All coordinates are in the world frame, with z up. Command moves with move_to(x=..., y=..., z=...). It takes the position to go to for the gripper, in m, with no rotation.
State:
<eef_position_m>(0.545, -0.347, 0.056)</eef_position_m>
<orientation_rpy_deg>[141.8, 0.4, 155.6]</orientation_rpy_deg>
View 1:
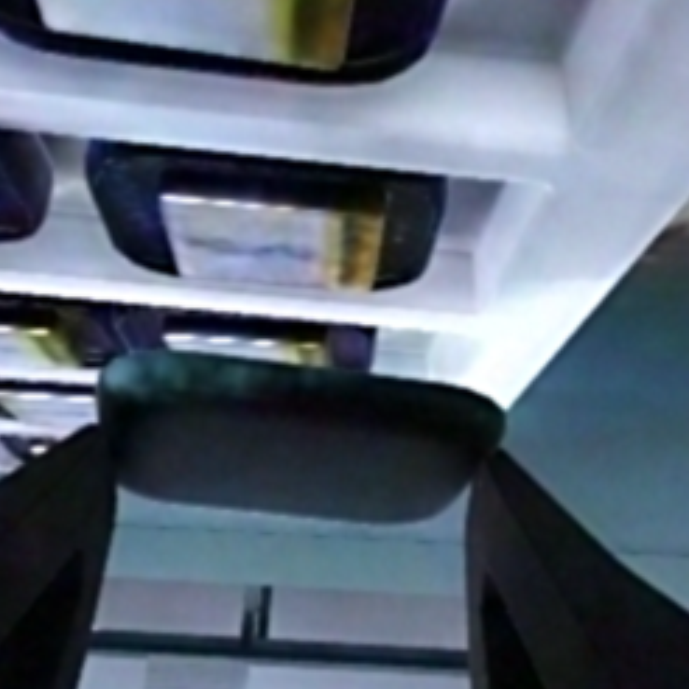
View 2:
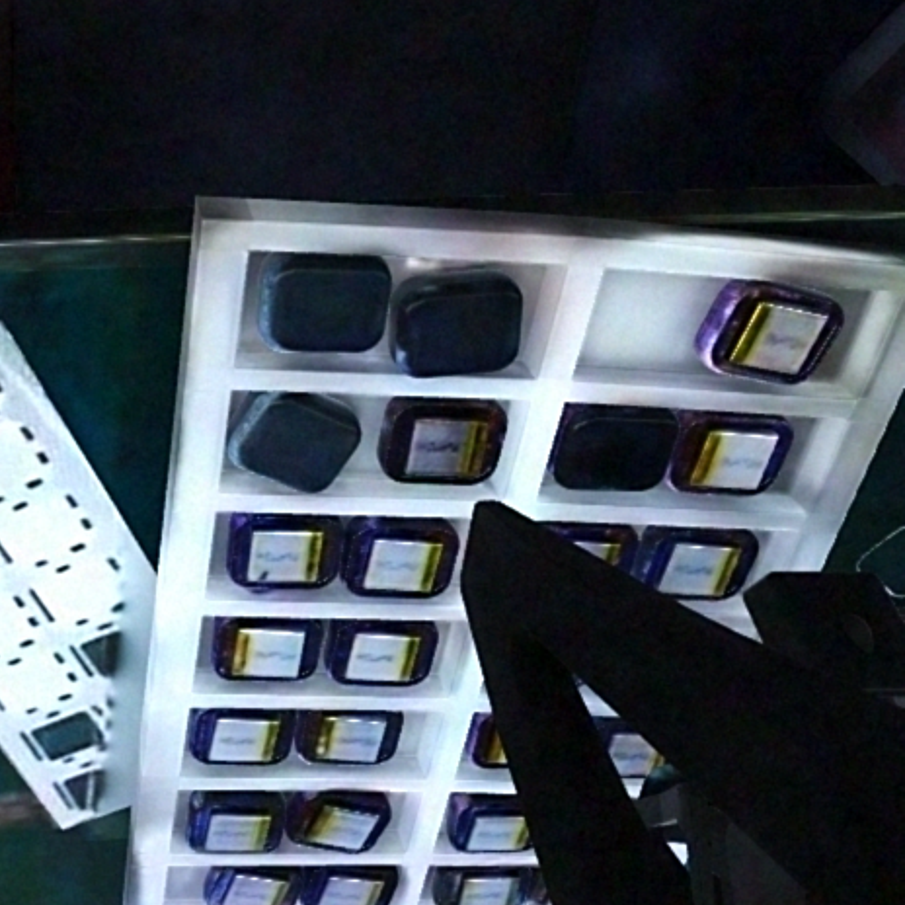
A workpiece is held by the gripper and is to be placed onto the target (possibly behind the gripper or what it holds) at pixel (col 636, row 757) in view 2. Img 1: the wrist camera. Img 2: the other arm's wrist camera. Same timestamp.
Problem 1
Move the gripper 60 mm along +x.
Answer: move_to(x=0.605, y=-0.347, z=0.056)
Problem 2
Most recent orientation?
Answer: [141.8, 0.4, 155.6]
